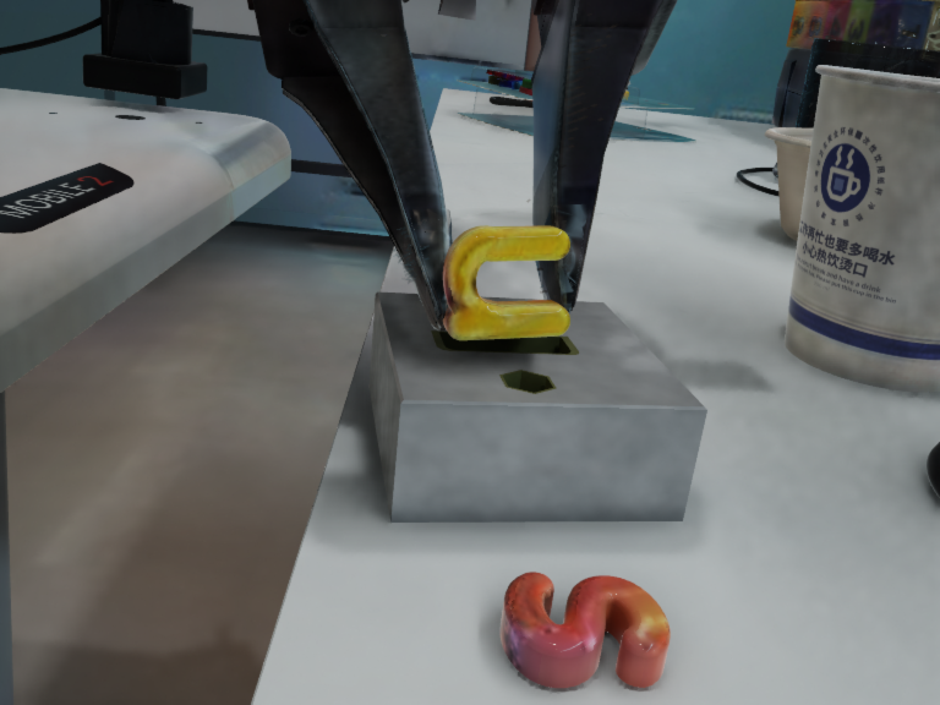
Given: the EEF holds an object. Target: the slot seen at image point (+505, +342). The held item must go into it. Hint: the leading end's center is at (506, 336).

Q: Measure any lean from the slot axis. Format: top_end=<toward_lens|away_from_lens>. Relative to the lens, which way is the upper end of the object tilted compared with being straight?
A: top_end=away_from_lens
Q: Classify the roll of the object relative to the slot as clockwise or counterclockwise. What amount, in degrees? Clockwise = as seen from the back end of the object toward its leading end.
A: 2° clockwise
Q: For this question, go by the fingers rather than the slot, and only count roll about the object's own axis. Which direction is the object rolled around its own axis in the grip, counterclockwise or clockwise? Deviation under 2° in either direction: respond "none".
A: none
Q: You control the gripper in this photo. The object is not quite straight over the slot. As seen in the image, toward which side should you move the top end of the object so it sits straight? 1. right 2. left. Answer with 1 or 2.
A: 1
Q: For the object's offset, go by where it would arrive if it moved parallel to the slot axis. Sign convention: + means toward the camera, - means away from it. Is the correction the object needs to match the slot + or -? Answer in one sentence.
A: The correction is -.
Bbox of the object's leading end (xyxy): [445, 330, 569, 343]
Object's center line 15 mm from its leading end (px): (506, 259)
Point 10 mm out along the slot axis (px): (511, 298)
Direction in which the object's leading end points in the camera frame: [0.01, 0.97, 0.23]
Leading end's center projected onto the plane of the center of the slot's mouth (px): (502, 368)
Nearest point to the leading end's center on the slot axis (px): (509, 313)
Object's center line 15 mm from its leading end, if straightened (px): (516, 262)
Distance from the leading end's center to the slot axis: 14.7 mm
